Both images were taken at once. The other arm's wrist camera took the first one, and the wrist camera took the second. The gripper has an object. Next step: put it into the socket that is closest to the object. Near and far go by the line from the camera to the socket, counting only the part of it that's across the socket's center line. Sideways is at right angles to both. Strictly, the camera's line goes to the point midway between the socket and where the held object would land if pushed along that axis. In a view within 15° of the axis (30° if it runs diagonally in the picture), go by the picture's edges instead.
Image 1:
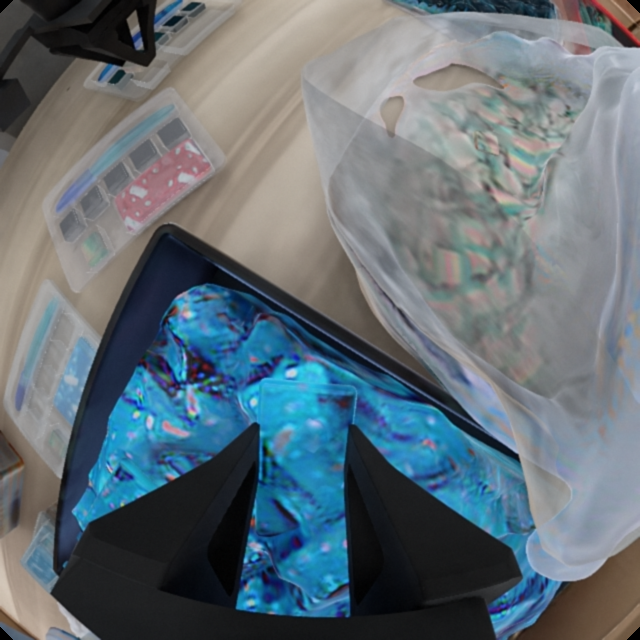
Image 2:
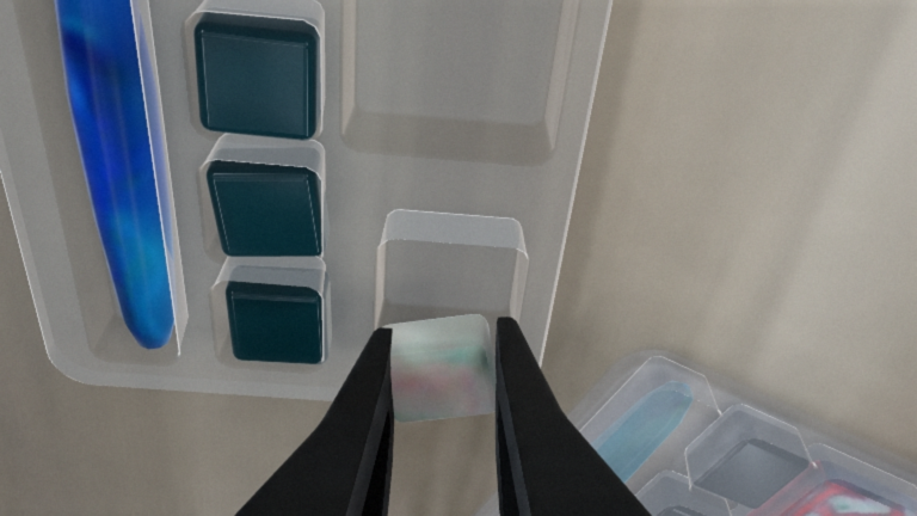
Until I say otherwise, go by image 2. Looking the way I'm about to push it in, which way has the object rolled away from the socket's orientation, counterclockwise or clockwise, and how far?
Counterclockwise, 15°.
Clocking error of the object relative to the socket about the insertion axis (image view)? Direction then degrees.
CCW 15 deg
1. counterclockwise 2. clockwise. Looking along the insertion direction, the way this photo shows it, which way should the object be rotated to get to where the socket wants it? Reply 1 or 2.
2
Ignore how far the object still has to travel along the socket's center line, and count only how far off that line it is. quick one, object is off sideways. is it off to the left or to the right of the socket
to the left
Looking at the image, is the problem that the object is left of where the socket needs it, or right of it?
It's left of it.
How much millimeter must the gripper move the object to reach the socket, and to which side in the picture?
1.5 mm to the right
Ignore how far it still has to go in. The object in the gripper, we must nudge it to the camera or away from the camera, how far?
To the camera, 3.7 mm.
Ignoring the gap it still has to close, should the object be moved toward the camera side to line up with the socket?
Yes
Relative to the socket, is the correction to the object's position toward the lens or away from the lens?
Toward the lens
